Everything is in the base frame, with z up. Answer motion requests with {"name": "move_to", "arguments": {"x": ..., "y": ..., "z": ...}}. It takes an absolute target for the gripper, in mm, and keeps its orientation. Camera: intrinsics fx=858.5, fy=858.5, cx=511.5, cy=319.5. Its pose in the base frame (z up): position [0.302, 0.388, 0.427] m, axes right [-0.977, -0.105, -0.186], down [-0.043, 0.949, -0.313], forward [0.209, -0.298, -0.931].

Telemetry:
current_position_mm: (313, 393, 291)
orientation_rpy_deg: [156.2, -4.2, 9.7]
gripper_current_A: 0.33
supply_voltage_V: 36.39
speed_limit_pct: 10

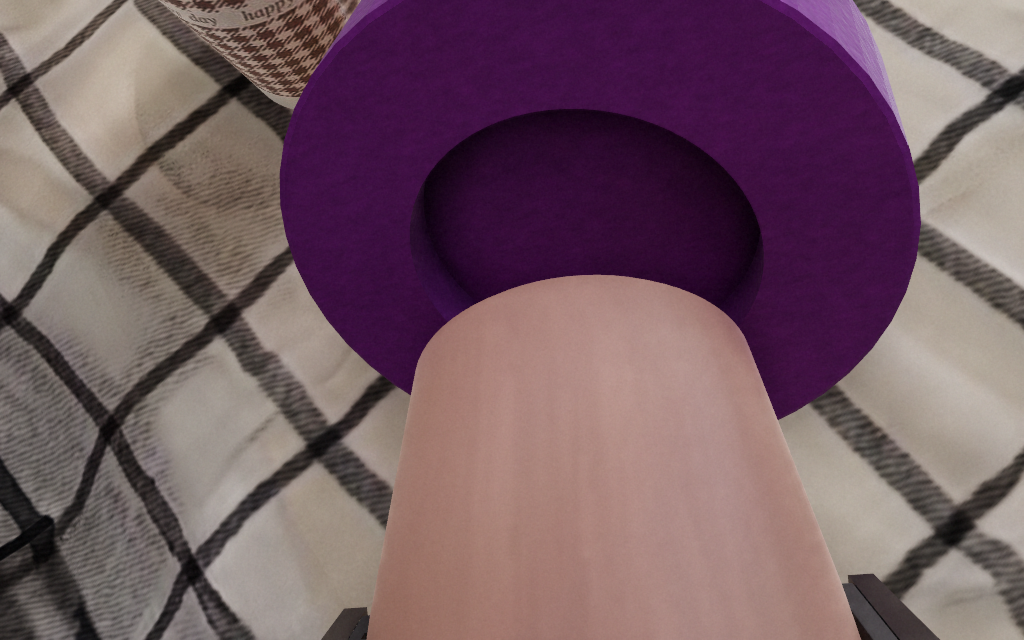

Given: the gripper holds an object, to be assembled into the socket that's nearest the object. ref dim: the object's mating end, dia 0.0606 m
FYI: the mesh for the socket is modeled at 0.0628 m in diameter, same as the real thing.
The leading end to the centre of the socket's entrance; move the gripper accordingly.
{"name": "move_to", "arguments": {"x": 314, "y": 374, "z": 297}}
